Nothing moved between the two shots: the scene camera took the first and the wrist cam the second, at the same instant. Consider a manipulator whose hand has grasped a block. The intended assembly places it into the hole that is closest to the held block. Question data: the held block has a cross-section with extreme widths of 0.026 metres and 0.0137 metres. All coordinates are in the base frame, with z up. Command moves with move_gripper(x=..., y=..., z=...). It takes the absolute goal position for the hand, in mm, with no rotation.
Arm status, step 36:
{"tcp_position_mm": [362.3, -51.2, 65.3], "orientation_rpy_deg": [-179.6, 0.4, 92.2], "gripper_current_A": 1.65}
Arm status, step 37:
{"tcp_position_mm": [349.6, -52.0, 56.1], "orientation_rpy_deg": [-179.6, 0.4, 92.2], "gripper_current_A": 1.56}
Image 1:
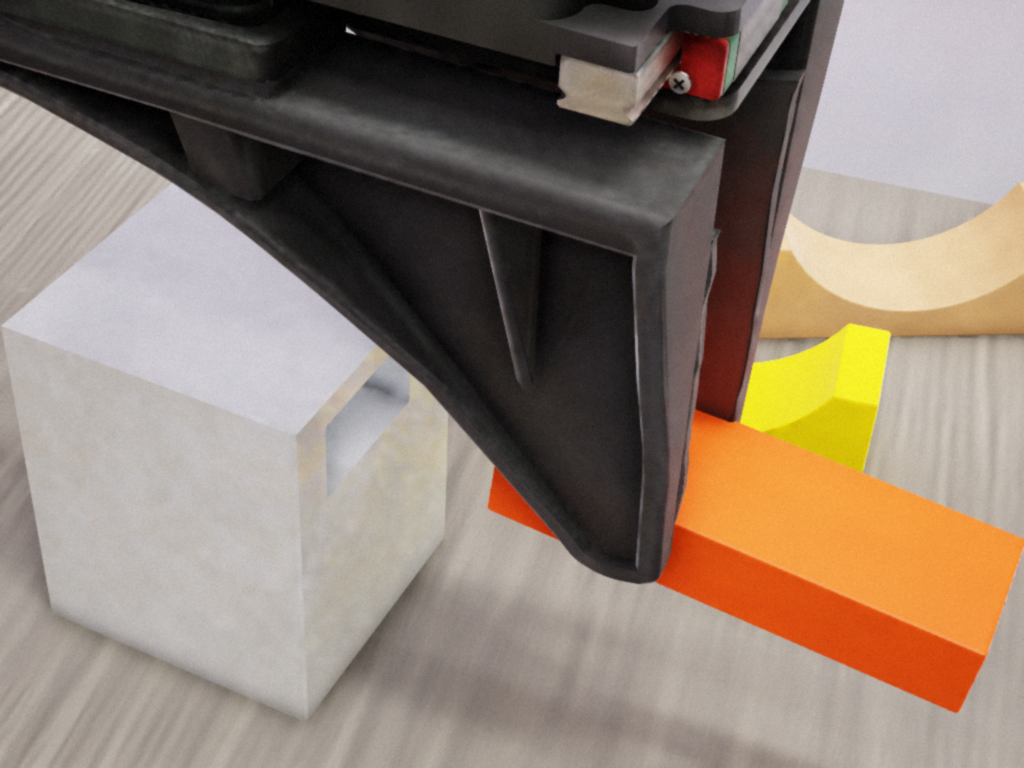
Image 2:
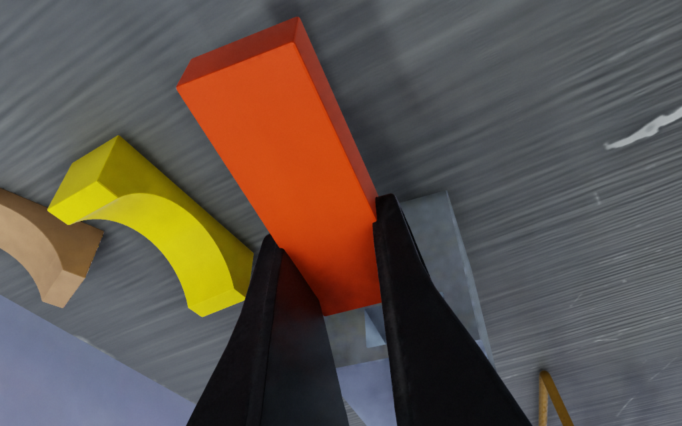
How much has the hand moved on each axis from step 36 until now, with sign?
[-12.7, -0.8, -9.2]
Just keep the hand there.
move_gripper(x=349.6, y=-52.0, z=56.1)
